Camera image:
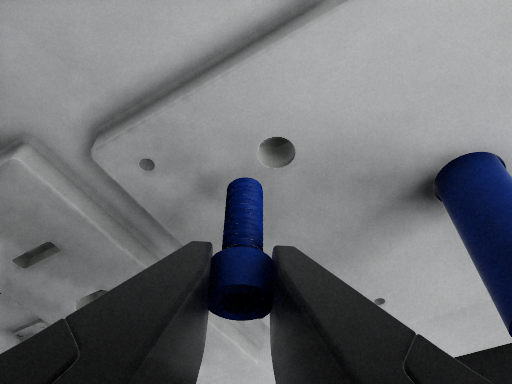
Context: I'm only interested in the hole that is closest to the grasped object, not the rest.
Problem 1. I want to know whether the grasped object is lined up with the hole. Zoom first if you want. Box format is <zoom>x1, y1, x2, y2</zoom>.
<zoom>120, 70, 370, 320</zoom>
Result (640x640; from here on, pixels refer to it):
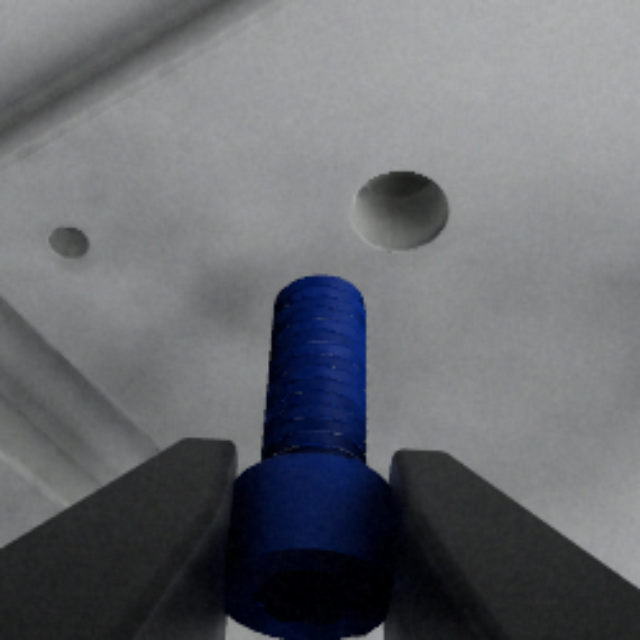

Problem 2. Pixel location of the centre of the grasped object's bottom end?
(320,308)

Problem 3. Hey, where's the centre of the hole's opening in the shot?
(399,213)

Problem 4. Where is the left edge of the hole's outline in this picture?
(352,213)

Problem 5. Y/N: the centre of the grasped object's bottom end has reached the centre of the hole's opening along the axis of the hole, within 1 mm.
No

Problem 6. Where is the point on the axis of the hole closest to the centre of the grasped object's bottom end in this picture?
(404,289)

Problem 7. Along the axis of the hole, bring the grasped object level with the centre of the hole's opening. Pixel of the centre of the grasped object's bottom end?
(322,231)

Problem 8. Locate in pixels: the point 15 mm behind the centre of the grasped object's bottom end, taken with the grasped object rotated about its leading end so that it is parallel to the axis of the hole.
(315,434)

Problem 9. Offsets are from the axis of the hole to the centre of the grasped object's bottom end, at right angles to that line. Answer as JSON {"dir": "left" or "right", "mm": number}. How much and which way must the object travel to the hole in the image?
{"dir": "right", "mm": 7}

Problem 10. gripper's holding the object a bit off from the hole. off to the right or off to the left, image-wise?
to the left

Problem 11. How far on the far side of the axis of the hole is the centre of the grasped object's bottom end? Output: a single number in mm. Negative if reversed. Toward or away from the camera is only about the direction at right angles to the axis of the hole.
+2

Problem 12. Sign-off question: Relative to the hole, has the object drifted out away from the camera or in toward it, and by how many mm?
Out away from the camera, 2 mm

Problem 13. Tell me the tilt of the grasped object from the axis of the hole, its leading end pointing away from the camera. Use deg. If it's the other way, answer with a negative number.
-5

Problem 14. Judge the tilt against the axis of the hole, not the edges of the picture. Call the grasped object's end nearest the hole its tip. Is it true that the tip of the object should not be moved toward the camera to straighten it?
Yes

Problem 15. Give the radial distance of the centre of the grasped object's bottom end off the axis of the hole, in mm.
8
